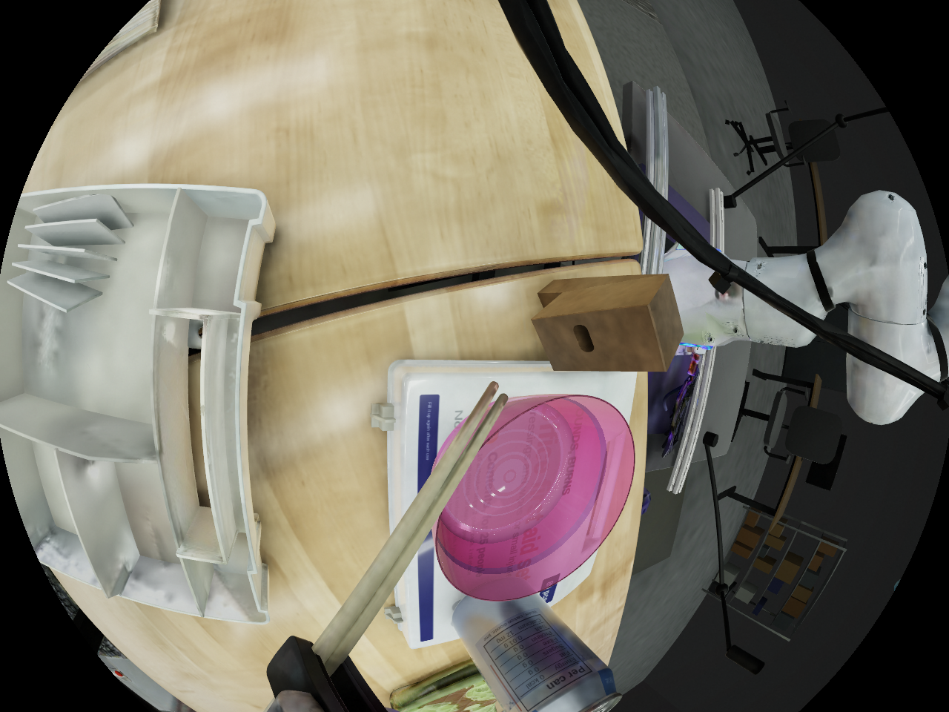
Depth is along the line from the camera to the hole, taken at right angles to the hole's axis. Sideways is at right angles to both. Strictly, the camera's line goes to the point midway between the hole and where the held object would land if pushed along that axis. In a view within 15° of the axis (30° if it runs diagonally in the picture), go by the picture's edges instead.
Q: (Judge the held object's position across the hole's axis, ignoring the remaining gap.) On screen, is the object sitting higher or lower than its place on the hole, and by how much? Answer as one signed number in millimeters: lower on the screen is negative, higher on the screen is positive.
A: +10.2 mm
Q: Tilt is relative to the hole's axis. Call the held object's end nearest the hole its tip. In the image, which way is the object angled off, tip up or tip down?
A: Tip up
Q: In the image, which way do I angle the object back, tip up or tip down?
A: Tip down
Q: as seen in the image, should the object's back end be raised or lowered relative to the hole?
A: it should be raised.
